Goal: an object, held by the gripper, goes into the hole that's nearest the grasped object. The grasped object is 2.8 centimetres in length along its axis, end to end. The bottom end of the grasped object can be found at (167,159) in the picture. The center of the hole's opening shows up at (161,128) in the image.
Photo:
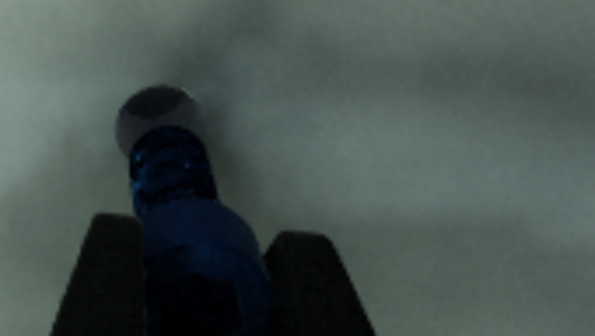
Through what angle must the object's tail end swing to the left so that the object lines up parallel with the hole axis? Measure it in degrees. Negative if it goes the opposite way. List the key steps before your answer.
Leading end at (167,159)
20 mm back along its center line: (187,259)
If it were straight, that would be at (189,252)
The difference has a component of 3.3 px to the left
At about 11.45 px/mm, that's 3.3 / 11.45 = 0.3 mm
Its tail end leans asin(0.3 / 20) = 1° that way, so its leading end points to the right
Final answer: -1
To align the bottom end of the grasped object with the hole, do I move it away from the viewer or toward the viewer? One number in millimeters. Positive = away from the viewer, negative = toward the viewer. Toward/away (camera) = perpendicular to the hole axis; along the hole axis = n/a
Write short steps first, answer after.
Leading end at (167,159), hole at (161,128)
Gap along the axis ≈ 0.2 mm
Pushed straight in, it lands at (167,158)
Its miss has a component of 31.2 px away from the viewer
Scale that way ≈ 9.1 px/mm
Offset = 31.2 / 9.1 = 3.4 mm
Final answer: -3.4
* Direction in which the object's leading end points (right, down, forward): [-0.03, -0.28, 0.96]
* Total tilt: 2°
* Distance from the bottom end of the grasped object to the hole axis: 3.4 mm
